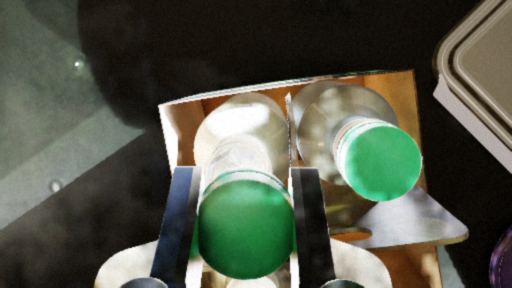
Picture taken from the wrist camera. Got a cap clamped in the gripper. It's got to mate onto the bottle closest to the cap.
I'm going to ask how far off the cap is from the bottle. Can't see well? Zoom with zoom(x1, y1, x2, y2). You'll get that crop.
zoom(160, 128, 320, 288)
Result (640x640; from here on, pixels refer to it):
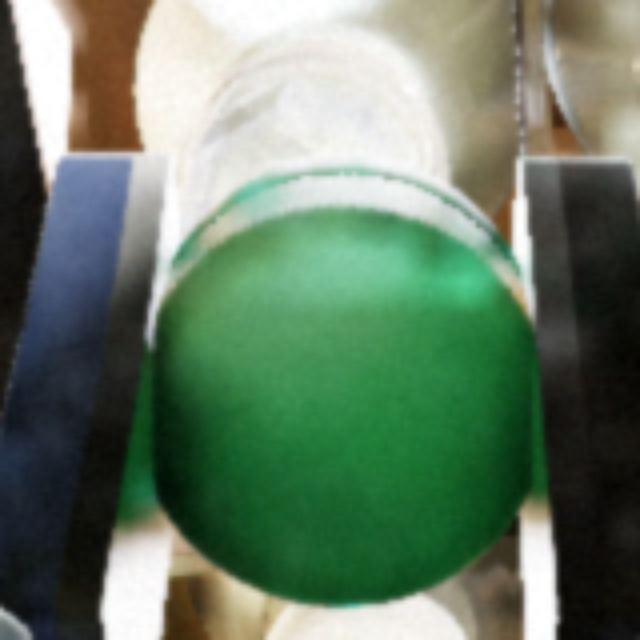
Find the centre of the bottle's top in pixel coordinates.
(299, 226)
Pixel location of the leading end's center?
(346, 331)
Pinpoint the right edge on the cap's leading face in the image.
(528, 331)
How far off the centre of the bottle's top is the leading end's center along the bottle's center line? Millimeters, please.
Can't tell exactly when looking along the axis: roughly 24 to 41 mm. A side view would settle it.
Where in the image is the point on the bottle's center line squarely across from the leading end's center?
(270, 325)
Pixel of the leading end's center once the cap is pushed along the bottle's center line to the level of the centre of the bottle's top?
(361, 230)
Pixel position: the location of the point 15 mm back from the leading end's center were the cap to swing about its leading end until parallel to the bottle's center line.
(335, 405)
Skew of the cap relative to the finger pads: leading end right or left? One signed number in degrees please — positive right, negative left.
0
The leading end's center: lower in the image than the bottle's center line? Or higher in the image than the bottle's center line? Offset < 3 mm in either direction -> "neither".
neither
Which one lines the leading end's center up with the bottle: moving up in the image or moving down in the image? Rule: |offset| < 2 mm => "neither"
neither
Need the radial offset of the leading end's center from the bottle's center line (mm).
5.2 mm
